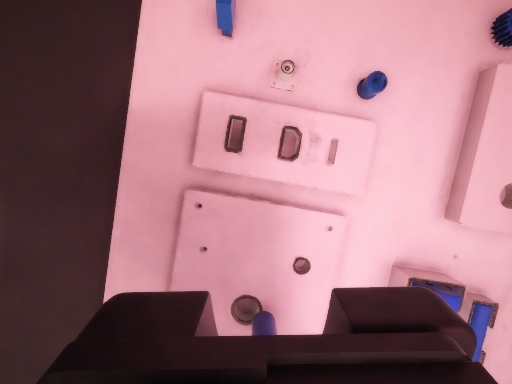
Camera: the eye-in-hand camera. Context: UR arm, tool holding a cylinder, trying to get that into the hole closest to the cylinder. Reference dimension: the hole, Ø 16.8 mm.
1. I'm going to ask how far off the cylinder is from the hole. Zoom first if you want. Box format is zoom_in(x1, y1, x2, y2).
zoom_in(220, 260, 330, 370)
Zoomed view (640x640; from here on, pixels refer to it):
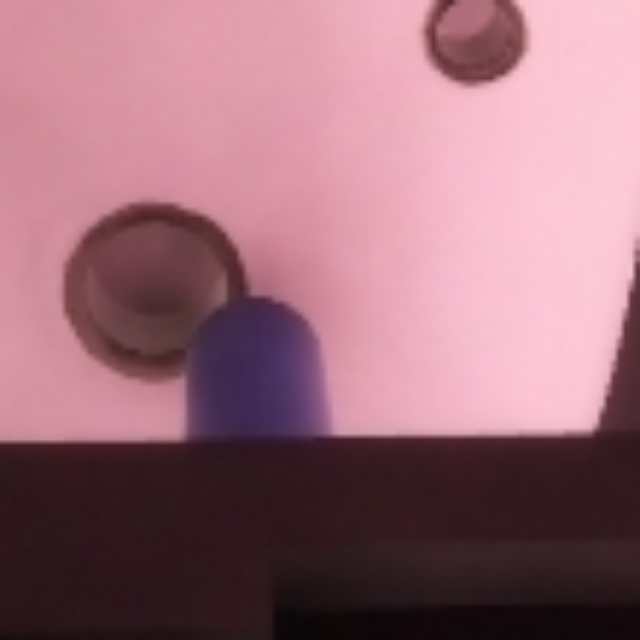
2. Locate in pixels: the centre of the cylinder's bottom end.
(255, 365)
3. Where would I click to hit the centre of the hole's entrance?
(155, 290)
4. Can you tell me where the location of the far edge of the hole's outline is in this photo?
(156, 357)
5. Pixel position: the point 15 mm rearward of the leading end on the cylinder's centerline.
(258, 427)
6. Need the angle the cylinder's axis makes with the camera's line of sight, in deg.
23 degrees
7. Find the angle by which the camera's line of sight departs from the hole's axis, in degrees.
30 degrees
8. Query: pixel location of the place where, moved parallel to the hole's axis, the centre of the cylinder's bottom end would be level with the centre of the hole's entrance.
(253, 331)
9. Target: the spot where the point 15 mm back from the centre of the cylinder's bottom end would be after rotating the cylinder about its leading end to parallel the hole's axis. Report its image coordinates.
(261, 450)
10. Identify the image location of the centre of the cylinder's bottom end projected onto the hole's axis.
(154, 322)
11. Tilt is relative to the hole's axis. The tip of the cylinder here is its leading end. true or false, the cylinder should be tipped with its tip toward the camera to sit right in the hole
true
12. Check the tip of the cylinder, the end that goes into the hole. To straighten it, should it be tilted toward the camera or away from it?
Toward the camera
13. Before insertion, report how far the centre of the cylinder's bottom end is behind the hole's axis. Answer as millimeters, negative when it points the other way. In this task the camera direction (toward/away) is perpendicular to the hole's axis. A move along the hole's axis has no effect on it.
5.4
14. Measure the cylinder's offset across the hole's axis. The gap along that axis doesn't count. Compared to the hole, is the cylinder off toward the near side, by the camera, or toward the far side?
Toward the far side, 5.4 mm.
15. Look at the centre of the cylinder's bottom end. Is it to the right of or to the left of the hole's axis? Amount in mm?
right, 11.7 mm
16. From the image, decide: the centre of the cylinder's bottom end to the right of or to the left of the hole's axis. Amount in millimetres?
right, 11.7 mm
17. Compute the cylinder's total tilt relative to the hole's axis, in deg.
9 degrees
